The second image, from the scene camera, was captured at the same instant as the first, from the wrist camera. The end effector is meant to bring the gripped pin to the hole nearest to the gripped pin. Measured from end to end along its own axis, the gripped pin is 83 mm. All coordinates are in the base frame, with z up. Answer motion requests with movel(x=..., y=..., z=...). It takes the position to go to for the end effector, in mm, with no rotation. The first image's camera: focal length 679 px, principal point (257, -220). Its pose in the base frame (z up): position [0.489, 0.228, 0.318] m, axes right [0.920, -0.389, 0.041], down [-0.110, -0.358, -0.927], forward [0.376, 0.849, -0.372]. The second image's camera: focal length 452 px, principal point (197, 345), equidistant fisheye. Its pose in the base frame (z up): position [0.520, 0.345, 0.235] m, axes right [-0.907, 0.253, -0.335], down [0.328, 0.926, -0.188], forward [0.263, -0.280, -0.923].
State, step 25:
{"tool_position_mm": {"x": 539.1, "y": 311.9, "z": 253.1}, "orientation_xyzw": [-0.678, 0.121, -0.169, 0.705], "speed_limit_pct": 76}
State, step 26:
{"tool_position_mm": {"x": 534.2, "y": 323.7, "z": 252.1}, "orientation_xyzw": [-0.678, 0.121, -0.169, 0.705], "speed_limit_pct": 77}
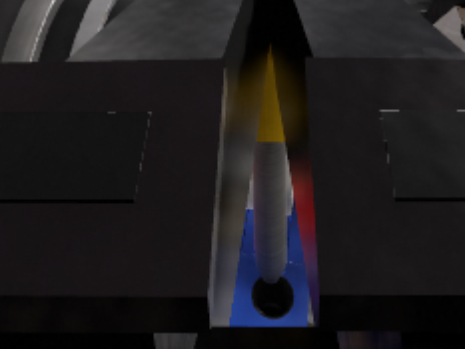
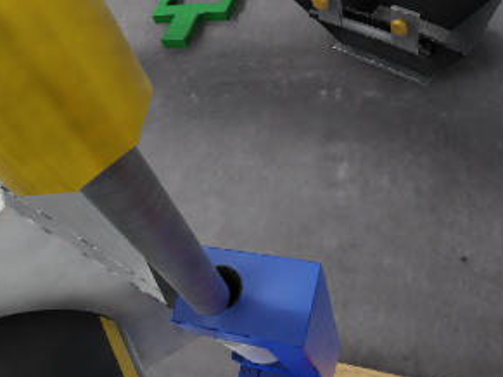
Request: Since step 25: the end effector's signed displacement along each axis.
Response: {"x": -4.9, "y": 11.8, "z": -1.0}
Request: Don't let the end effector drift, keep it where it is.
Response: movel(x=534.2, y=323.7, z=252.1)
